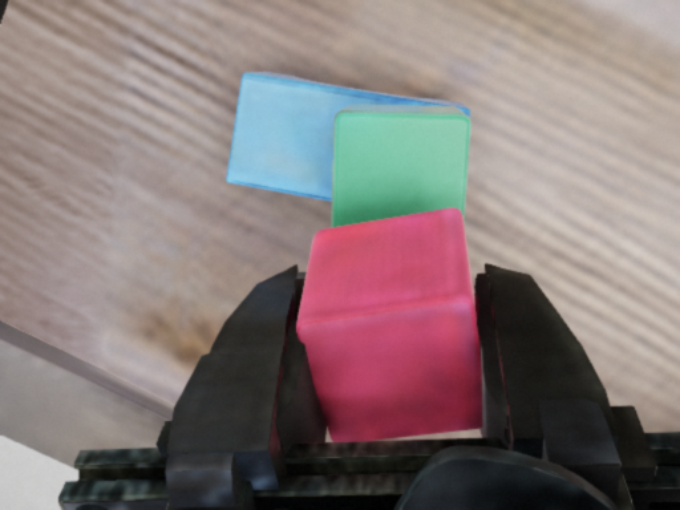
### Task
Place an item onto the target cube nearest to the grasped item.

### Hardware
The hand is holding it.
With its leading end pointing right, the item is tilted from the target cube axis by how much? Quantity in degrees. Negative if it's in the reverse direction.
-1
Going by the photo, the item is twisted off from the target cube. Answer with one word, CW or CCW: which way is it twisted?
CCW
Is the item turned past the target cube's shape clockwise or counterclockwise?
counterclockwise
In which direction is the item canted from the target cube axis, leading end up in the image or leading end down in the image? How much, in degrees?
up, 20°
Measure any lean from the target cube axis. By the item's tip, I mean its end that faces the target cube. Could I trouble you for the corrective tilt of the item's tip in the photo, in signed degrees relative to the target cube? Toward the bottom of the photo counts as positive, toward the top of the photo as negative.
+20°
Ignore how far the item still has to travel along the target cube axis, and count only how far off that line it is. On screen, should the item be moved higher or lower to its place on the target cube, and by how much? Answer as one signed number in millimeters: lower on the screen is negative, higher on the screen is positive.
+18 mm
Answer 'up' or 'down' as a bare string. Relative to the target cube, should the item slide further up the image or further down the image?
up
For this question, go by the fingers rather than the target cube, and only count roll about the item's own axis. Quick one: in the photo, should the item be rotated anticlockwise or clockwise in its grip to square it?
It should be rotated clockwise in its grip.
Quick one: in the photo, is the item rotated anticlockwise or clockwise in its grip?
It's rotated anticlockwise in its grip.
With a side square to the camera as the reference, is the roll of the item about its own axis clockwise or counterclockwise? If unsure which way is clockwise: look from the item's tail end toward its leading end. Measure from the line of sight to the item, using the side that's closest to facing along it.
counterclockwise
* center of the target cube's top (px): (399, 181)
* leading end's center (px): (397, 278)
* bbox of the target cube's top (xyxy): [329, 109, 473, 250]
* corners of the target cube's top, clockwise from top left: (332, 109), (473, 113), (463, 250), (329, 244)
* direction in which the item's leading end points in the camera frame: [0.07, -0.56, 0.83]
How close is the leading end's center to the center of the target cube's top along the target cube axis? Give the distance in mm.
Can't tell exactly when looking along the axis: probably 5 to 22 mm. A look from the side would settle it.
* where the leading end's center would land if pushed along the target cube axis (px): (399, 262)
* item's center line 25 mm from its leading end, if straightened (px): (394, 319)
